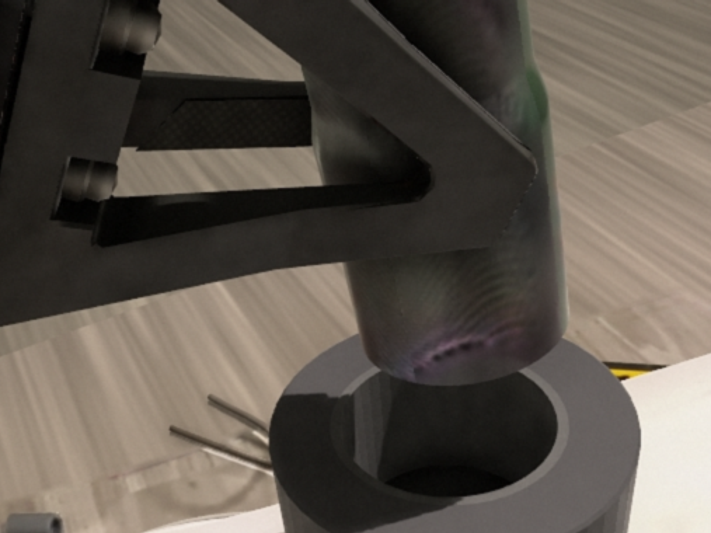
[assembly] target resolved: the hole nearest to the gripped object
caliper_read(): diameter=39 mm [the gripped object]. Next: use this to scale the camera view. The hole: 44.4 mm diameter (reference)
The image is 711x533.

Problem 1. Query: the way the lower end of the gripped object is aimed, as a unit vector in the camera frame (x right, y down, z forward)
[0.29, 0.76, 0.58]
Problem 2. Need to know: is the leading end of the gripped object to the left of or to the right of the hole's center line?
Right
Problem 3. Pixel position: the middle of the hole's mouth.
(445, 420)
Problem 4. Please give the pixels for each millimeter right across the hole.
4.9
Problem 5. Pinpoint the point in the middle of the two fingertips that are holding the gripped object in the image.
(485, 146)
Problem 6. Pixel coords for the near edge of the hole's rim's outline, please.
(446, 499)
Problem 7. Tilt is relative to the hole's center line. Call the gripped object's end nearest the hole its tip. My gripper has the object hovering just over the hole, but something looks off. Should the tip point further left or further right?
Further left.
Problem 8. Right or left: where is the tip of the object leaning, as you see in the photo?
right
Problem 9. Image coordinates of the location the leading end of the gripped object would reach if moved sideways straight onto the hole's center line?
(443, 324)
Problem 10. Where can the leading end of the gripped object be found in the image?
(461, 323)
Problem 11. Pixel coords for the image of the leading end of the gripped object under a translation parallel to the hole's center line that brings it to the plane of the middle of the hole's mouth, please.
(462, 420)
